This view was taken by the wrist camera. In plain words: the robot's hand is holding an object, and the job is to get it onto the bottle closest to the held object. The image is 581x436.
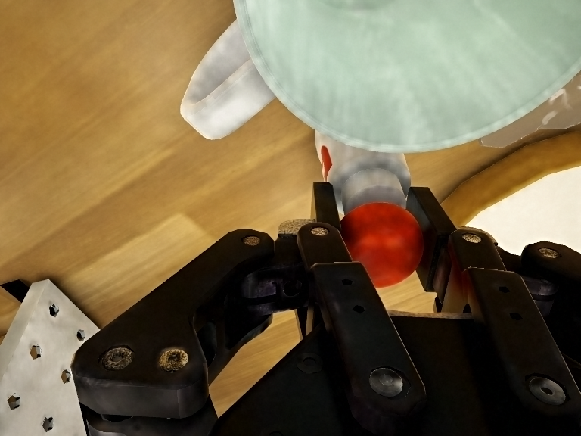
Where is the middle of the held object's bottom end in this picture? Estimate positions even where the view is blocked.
(376, 241)
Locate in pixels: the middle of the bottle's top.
(375, 210)
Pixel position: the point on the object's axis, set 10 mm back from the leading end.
(381, 257)
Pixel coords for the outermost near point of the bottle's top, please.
(369, 186)
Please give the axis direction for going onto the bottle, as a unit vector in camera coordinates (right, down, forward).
[-0.05, -0.67, 0.74]
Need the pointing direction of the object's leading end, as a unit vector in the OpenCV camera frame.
[0.01, -0.45, 0.89]
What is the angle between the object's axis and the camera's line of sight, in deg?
32°
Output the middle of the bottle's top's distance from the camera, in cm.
16.0 cm
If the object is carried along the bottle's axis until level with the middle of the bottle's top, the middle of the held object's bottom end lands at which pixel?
(369, 217)
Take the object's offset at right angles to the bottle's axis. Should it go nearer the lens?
Yes
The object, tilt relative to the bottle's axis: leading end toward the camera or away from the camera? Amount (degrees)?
Away, 15°
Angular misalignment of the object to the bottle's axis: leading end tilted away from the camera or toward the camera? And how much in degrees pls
Away, 15°
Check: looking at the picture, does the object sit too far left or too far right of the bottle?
Too far left
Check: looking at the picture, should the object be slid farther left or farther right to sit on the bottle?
Farther right
